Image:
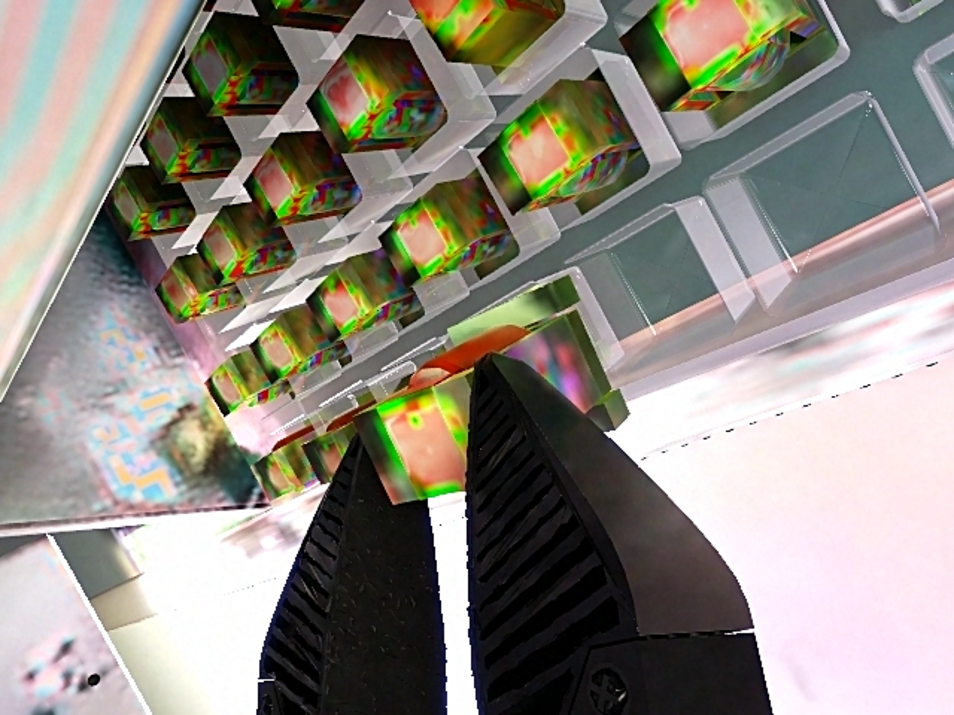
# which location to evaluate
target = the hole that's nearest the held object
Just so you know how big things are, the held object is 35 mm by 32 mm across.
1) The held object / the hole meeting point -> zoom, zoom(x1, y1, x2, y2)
zoom(300, 90, 770, 560)
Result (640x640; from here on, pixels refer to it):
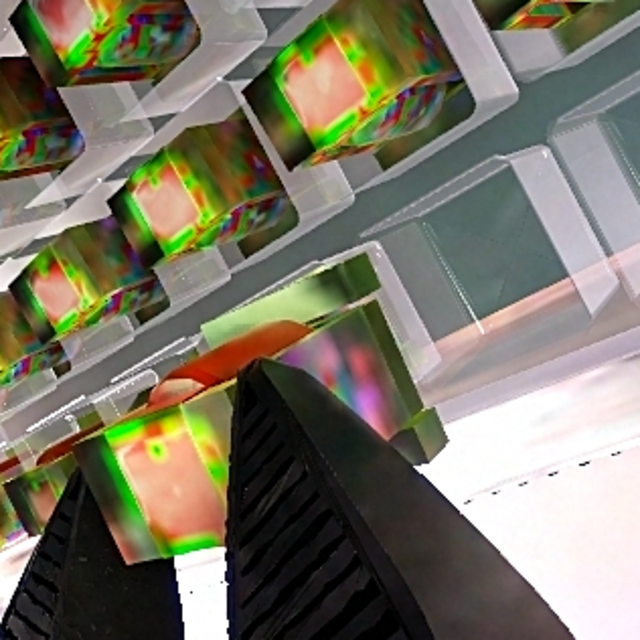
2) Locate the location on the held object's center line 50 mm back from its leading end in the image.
(179, 478)
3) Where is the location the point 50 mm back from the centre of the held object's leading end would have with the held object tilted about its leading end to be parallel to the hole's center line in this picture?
(175, 478)
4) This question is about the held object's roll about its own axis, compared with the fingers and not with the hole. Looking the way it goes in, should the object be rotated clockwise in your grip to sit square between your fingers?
No
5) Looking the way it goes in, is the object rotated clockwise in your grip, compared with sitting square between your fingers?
Yes
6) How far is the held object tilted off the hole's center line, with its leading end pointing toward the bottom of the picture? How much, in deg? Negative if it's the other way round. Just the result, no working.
0
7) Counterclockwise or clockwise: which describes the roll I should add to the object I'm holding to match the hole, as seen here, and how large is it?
Counterclockwise, 5°.
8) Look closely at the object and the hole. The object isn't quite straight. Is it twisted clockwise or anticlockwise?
clockwise
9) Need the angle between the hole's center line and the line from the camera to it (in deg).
25°
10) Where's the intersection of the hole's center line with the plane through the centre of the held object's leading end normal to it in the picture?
(380, 337)
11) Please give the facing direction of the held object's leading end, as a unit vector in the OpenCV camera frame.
[0.55, -0.31, 0.77]
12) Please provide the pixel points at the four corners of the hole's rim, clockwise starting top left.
(347, 240), (502, 149), (598, 329), (430, 396)
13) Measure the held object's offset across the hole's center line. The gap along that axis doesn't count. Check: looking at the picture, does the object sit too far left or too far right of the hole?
Too far left
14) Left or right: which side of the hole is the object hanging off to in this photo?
left
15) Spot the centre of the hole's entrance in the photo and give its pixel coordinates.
(463, 282)
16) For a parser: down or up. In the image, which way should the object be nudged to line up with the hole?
up
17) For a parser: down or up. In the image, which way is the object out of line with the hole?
down
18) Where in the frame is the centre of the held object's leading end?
(344, 364)
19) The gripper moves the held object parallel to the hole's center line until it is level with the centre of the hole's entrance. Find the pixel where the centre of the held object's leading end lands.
(431, 306)
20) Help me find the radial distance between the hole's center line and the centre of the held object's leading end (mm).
9 mm
